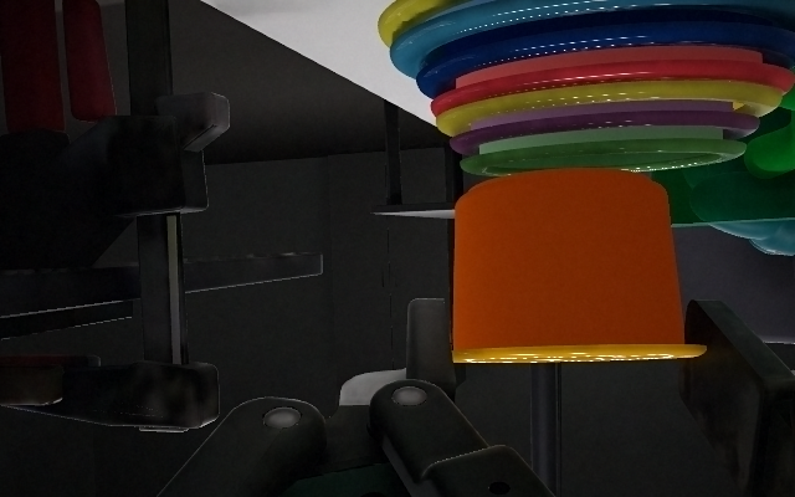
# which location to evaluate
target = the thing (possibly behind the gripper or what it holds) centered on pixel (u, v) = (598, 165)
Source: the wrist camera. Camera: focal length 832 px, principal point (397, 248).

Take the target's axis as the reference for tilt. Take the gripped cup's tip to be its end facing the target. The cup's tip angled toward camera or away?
away
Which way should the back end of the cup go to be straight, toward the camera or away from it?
Away from the camera, by 9°.
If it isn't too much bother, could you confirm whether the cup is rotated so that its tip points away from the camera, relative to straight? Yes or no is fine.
Yes
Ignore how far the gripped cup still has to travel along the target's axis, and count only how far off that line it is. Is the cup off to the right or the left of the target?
It's off to the left.
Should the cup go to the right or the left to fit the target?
It should go to the right.
